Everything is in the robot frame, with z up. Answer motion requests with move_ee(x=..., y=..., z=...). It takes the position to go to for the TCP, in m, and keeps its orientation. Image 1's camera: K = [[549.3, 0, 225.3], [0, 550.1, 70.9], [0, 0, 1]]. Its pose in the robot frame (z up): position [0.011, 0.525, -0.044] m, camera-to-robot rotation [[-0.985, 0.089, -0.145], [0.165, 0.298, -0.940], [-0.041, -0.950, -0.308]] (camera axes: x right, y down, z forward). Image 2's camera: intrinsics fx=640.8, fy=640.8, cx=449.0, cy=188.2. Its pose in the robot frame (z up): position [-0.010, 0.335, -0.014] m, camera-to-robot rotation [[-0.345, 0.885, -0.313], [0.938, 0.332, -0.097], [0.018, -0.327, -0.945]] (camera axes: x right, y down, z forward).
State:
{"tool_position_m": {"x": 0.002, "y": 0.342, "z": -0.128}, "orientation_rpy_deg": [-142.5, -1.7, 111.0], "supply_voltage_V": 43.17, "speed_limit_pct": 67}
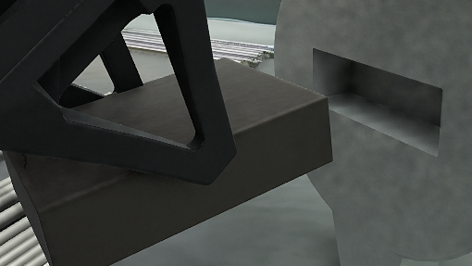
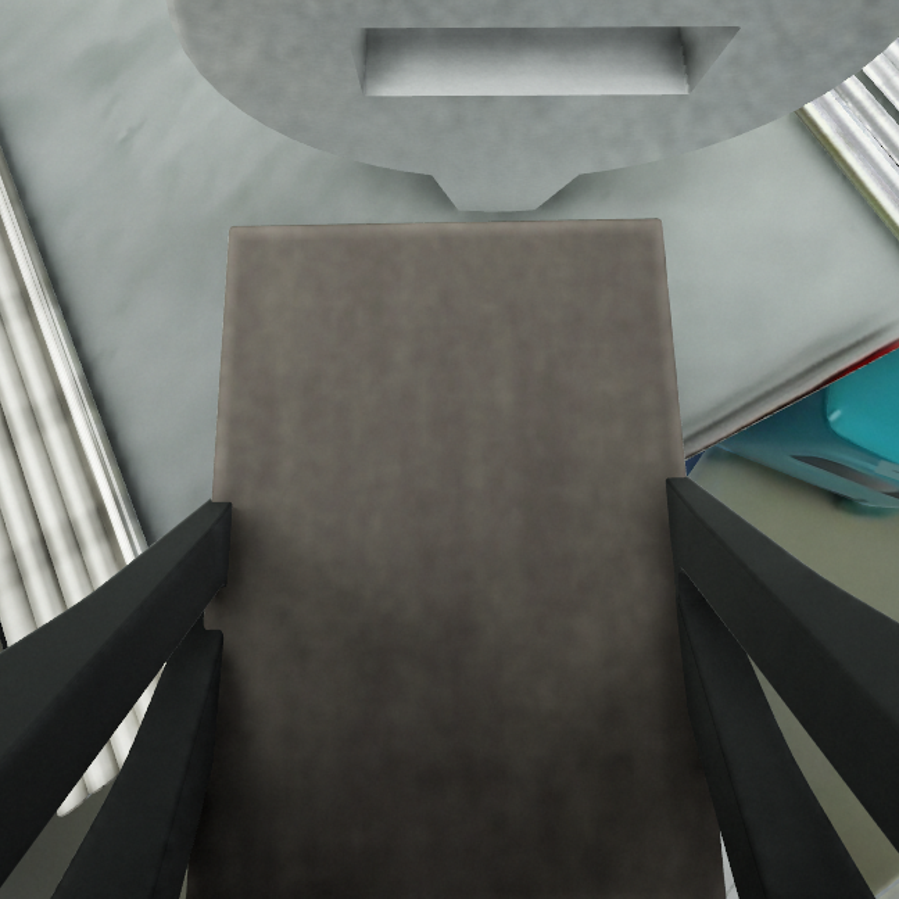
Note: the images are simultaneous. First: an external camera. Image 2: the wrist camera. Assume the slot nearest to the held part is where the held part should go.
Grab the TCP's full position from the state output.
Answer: {"x": 0.002, "y": 0.342, "z": -0.128}
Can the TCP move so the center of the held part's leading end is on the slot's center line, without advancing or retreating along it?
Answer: move_ee(x=-0.004, y=0.358, z=-0.127)
